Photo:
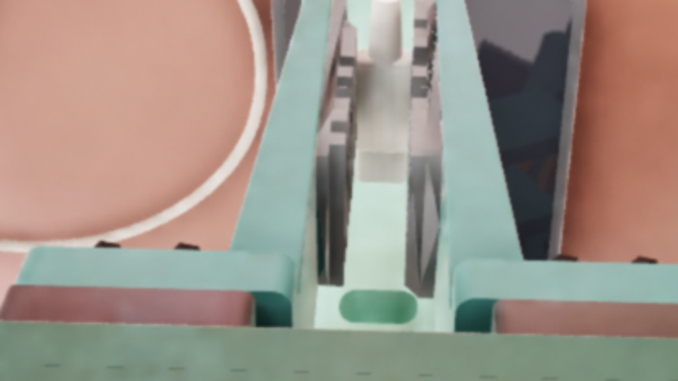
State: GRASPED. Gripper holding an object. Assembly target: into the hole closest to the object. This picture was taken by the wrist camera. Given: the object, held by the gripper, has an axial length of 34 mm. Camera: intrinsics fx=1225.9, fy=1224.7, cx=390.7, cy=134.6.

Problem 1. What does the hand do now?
Tilt the object's back end 3 degrees toward the camera, pivoting on its leading end. Move the object 8.5 mm toward the camera. Then slide it straight in.
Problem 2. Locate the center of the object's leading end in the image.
(381, 179)
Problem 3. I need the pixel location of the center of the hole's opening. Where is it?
(378, 306)
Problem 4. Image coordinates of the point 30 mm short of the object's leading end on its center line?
(386, 20)
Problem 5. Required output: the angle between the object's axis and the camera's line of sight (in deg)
56 degrees
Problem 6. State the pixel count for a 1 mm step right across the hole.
5.8
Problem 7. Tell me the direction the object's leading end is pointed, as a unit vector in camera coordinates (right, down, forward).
[-0.03, 0.85, 0.53]
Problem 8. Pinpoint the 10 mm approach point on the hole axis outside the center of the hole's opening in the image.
(378, 262)
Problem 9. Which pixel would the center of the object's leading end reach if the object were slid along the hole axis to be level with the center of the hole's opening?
(380, 273)
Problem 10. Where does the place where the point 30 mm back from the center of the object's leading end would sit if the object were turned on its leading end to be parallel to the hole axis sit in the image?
(381, 25)
